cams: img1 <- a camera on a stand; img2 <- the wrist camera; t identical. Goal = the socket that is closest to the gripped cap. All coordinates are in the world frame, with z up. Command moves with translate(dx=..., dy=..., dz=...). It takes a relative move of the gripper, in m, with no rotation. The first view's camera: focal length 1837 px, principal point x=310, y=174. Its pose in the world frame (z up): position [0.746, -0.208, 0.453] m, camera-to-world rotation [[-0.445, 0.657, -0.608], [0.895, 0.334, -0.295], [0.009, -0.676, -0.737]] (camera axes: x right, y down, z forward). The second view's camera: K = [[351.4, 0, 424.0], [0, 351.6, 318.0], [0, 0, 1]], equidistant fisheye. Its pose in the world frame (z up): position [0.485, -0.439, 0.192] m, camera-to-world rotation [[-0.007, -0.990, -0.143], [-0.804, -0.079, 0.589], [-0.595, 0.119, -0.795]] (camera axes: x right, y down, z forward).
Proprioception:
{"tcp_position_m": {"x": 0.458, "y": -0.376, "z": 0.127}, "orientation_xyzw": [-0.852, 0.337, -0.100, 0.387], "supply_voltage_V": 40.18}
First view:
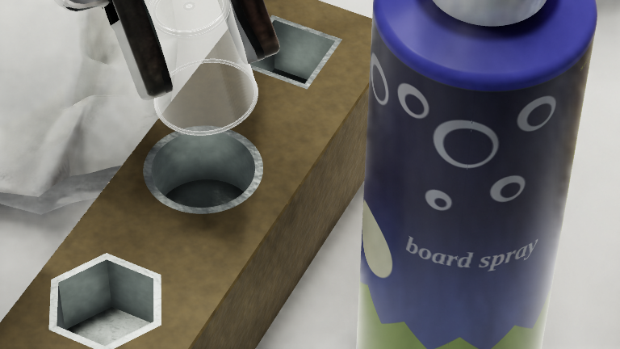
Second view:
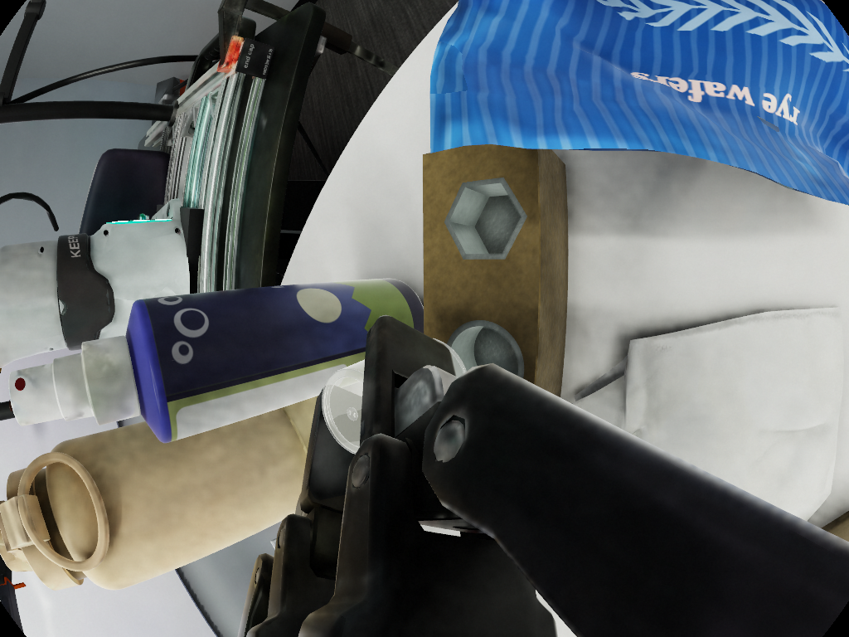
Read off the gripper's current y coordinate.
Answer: -0.376
